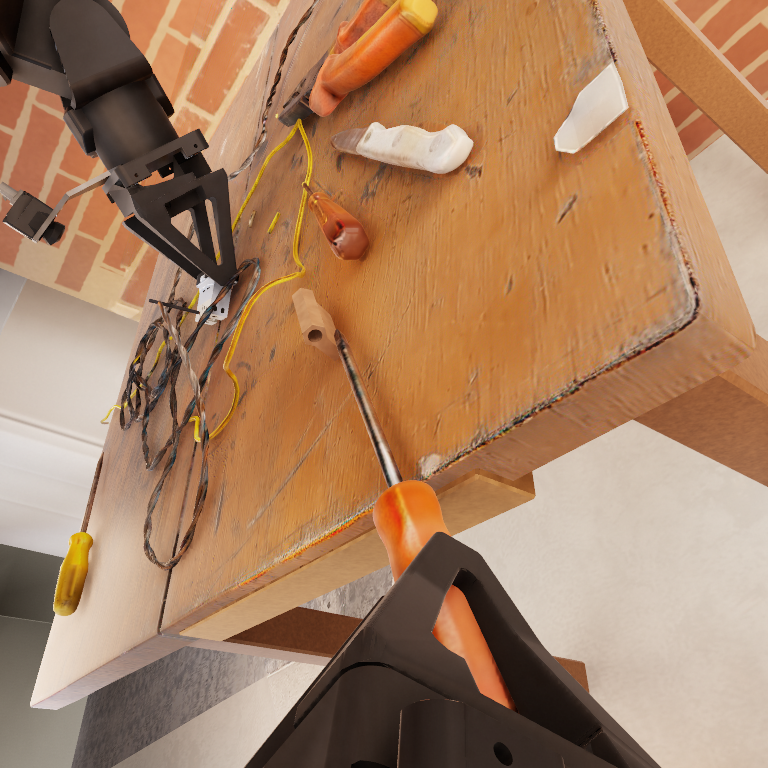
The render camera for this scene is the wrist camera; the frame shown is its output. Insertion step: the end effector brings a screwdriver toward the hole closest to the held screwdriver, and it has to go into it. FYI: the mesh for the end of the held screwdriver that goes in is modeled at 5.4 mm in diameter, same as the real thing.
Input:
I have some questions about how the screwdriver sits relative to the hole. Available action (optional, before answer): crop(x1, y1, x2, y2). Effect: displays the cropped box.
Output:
crop(270, 290, 380, 400)
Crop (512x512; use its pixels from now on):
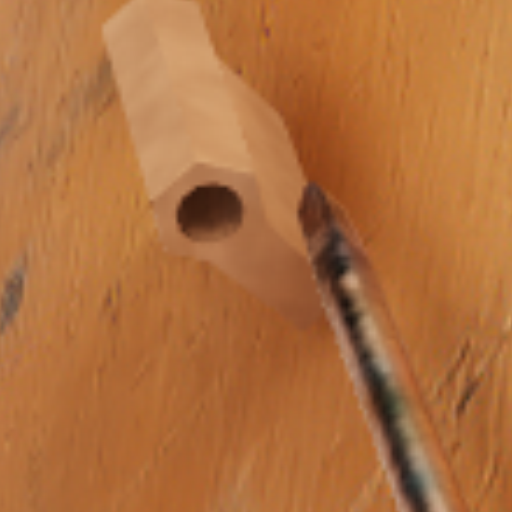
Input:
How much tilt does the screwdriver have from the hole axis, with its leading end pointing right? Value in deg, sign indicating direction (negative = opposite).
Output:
0
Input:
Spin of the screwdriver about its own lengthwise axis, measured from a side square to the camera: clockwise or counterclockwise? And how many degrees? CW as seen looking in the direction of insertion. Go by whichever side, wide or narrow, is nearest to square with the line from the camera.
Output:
Counterclockwise, 25°
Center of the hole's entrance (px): (210, 213)
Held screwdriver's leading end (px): (311, 185)
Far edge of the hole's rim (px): (219, 241)
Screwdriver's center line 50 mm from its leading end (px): (429, 492)
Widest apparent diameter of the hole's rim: 69 px
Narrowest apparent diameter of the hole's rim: 59 px
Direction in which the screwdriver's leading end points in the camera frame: [-0.25, -0.57, 0.78]
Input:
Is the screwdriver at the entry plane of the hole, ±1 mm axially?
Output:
Yes
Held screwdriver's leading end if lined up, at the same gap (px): (210, 216)
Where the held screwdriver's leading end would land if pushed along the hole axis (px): (310, 183)
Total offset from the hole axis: 10 mm
